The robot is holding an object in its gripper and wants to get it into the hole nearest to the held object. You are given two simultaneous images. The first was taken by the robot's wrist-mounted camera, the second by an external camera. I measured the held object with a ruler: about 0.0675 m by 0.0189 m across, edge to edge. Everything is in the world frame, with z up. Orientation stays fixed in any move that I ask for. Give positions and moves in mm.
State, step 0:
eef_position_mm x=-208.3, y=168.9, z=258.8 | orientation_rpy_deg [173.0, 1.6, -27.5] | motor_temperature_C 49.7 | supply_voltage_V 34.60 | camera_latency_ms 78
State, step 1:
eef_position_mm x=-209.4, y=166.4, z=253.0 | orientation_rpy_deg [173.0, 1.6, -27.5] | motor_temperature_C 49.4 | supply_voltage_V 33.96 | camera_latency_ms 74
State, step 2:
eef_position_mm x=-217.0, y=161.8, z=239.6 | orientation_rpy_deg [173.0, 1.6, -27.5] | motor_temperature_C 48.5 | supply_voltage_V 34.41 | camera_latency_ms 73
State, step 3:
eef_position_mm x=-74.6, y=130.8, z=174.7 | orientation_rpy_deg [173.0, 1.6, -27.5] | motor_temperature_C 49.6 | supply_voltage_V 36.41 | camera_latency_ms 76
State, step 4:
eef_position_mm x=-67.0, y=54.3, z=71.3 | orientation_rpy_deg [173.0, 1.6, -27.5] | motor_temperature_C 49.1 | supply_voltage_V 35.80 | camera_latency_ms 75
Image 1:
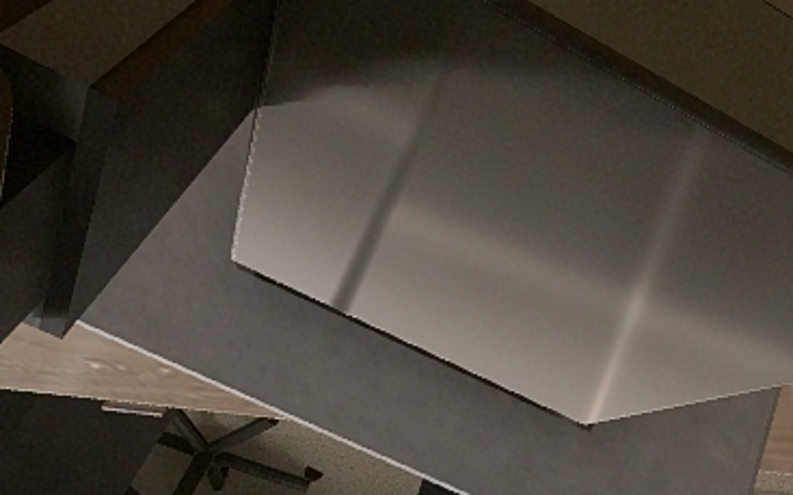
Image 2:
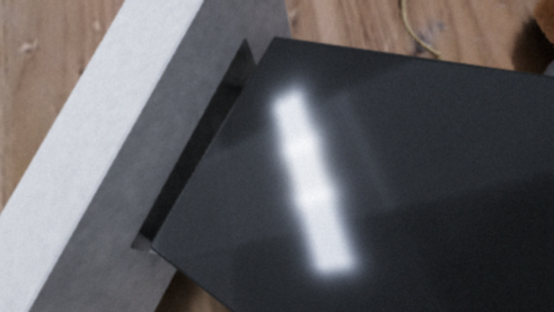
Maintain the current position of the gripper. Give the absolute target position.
x=-67.0, y=54.3, z=71.3
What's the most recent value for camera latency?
75 ms
